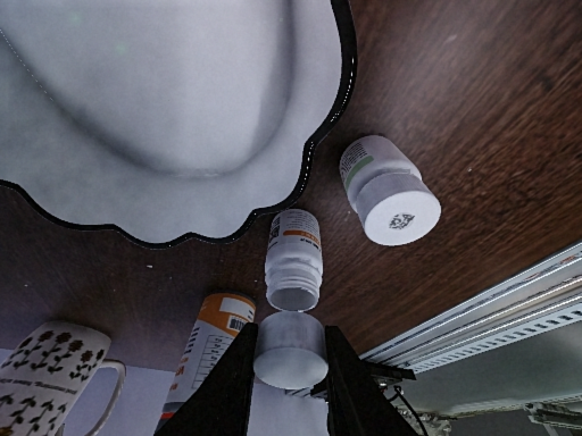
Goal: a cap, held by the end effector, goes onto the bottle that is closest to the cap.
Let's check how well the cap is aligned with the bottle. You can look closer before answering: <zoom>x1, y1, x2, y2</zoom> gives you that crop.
<zoom>220, 240, 360, 380</zoom>
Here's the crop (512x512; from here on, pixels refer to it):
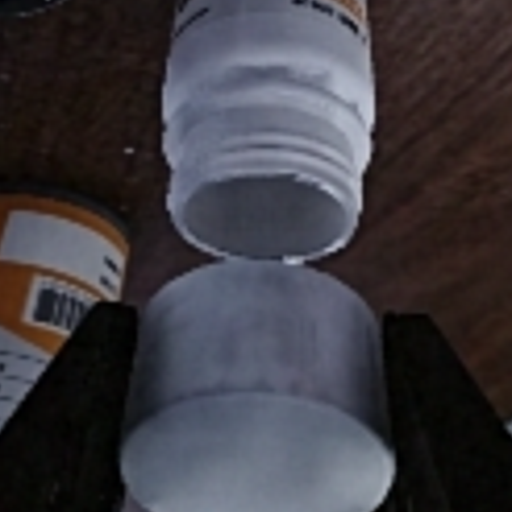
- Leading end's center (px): [259, 340]
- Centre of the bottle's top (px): [264, 222]
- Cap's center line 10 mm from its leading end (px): [256, 426]
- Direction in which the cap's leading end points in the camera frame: [0.03, -0.44, 0.90]
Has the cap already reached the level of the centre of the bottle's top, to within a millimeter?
No
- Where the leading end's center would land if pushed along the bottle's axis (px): [263, 233]
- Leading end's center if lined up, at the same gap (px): [260, 330]
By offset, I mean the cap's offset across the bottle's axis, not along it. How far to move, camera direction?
3.0 mm toward the camera.
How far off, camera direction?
3.0 mm too far from the camera.
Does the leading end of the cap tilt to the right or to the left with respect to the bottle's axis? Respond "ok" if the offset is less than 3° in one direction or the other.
ok
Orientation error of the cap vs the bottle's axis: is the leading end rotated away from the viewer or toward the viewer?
Away
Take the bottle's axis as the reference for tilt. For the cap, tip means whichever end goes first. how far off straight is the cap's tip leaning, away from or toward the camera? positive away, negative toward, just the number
+13°
